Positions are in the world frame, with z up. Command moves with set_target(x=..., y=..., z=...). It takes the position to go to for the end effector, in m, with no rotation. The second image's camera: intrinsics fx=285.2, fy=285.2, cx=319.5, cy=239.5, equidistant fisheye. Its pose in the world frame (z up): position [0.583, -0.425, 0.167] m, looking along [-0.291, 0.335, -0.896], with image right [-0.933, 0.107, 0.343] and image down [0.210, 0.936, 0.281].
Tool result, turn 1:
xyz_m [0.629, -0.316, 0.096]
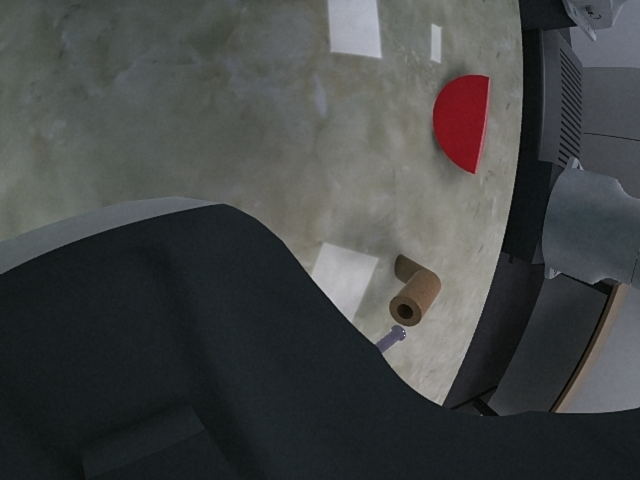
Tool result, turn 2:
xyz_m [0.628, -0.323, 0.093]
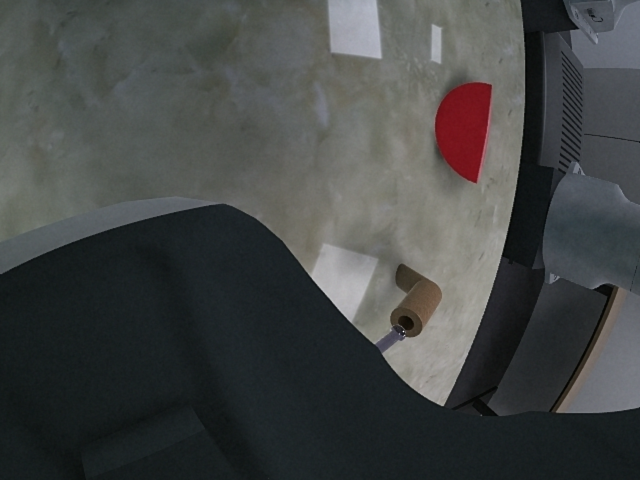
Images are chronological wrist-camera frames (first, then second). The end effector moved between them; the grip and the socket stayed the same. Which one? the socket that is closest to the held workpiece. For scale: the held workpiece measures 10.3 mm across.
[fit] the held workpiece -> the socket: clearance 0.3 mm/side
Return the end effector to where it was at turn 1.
set_target(x=0.629, y=-0.316, z=0.096)
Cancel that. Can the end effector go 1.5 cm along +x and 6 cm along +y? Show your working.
Now at [0.628, -0.323, 0.093]
Move by [0.015, 0.060, 0.000]
x: 0.628 + 0.015 = 0.643
y: -0.323 + 0.060 = -0.263
z: 0.093 + 0.000 = 0.093
Answer: set_target(x=0.643, y=-0.263, z=0.093)
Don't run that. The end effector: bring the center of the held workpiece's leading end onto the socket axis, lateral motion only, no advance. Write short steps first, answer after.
Now at [0.628, -0.323, 0.093]
Move by [0.001, 0.002, -0.001]
x: 0.628 + 0.001 = 0.629
y: -0.323 + 0.002 = -0.321
z: 0.093 - 0.001 = 0.092
Answer: set_target(x=0.629, y=-0.321, z=0.092)
